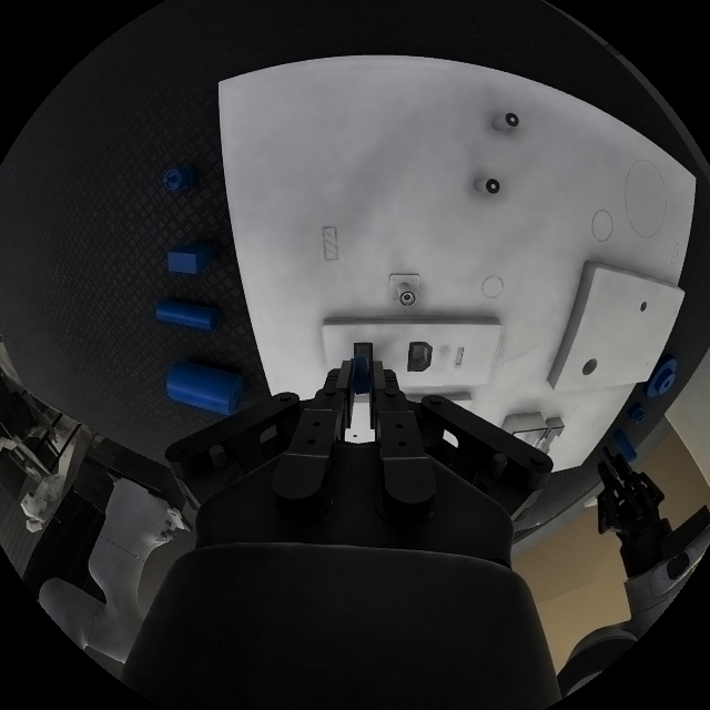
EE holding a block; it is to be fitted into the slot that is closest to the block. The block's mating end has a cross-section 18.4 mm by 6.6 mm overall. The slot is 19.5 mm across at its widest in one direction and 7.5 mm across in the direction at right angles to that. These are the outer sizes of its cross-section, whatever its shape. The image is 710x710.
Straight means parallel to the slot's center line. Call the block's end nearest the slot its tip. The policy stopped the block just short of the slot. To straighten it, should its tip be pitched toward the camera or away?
Its tip should be pitched toward the camera.
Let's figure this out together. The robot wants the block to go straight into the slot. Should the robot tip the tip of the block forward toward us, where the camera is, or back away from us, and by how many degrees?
Forward toward us, 15.1 degrees.
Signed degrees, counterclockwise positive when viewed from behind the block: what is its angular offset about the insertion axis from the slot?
+11.3
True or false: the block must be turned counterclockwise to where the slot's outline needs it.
False
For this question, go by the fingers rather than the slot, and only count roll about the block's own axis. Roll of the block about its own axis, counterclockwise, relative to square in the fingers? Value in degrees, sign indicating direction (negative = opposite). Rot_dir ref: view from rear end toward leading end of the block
13.2
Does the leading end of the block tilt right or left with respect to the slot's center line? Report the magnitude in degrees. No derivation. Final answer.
0.0°
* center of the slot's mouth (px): (363, 358)
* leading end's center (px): (362, 367)
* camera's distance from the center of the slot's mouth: 18.1 cm
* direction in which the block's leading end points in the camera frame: [0.04, -0.33, 0.94]
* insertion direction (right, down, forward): [0.05, -0.57, 0.82]
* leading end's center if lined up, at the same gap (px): (363, 367)
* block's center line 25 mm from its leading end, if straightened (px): (361, 394)
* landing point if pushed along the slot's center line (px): (362, 358)
